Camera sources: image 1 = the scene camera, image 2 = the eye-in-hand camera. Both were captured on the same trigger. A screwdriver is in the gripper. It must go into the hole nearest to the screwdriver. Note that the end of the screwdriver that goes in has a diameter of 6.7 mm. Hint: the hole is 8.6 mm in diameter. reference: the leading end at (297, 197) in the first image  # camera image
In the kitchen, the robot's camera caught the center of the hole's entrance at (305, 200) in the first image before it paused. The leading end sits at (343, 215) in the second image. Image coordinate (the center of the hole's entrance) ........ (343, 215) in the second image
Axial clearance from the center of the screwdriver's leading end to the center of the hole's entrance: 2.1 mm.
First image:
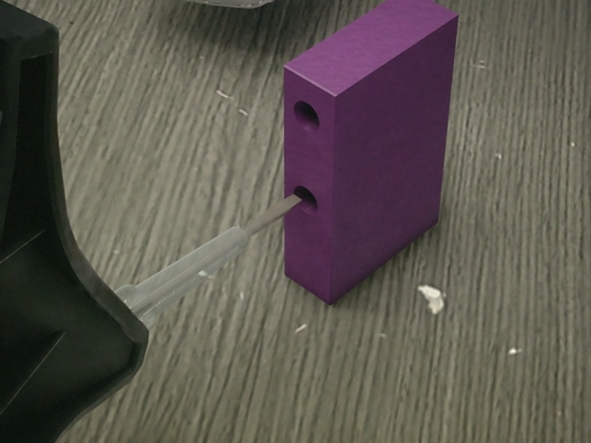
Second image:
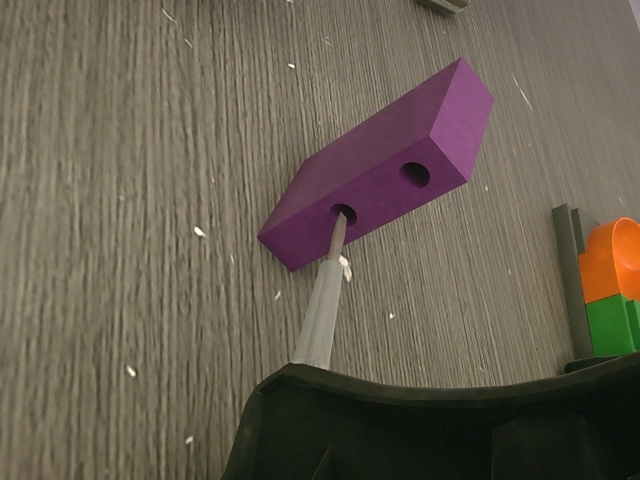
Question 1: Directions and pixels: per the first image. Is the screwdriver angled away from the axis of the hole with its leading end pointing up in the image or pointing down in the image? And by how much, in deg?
1 degree down
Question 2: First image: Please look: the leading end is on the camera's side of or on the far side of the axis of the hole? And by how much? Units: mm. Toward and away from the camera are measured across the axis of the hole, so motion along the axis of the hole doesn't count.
1 mm to the camera's side
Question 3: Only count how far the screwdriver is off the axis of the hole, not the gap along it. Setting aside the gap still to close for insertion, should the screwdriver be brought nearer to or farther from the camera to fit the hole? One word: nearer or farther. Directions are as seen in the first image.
farther
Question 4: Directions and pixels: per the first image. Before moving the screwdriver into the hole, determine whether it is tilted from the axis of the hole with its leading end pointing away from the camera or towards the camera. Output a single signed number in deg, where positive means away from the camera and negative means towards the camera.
10
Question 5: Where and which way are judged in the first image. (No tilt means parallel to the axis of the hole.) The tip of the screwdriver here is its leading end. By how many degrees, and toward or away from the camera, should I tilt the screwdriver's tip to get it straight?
10 degrees, toward the camera.
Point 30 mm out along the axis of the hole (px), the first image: (221, 260)
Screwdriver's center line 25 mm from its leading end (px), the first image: (234, 240)
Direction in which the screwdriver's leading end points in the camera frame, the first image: [0.61, -0.43, 0.67]
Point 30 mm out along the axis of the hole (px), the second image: (308, 283)
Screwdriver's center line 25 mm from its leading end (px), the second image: (330, 272)
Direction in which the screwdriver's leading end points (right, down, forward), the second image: [0.16, -0.63, 0.76]
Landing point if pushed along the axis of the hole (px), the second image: (345, 210)
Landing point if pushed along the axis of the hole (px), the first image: (303, 193)
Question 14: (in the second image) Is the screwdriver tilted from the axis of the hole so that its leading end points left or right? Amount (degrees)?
9 degrees left
